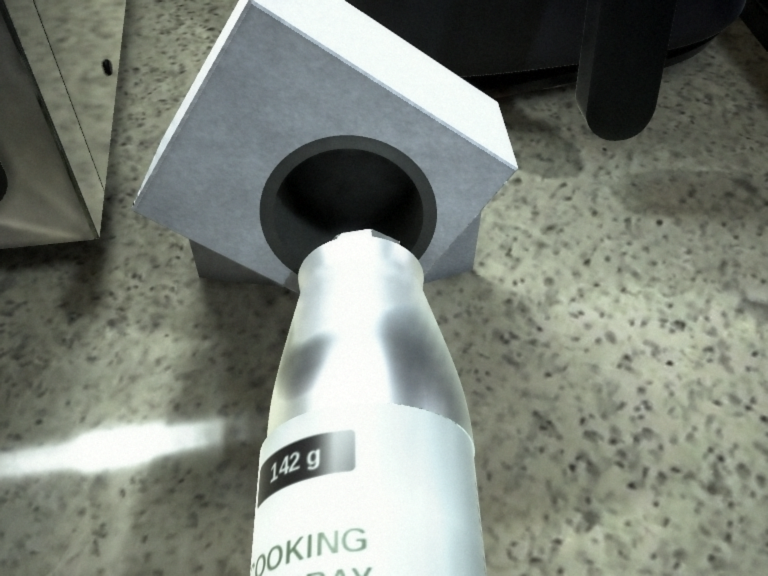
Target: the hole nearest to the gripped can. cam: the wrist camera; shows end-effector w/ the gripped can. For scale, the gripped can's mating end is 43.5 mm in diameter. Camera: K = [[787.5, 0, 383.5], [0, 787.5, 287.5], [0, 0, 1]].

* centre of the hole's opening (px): (348, 217)
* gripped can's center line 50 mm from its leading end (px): (365, 399)
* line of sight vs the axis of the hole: 33 degrees
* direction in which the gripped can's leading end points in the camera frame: [-0.03, -0.77, 0.64]
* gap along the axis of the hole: 11.3 mm
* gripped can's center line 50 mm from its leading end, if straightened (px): (362, 372)
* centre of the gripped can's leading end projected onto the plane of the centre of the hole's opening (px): (362, 237)
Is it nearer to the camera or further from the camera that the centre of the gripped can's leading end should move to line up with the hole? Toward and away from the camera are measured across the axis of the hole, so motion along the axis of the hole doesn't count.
nearer
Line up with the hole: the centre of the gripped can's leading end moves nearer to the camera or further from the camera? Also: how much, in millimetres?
nearer, 7.3 mm
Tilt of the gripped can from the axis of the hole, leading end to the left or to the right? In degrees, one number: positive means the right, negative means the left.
-1
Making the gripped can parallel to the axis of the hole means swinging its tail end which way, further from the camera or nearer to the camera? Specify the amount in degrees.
nearer, 13 degrees
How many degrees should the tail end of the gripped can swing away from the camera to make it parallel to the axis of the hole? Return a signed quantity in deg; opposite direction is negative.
-13
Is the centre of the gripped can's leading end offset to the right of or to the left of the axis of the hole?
right
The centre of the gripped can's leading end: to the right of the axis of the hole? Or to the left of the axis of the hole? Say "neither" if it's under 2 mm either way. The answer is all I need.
right
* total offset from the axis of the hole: 8.6 mm
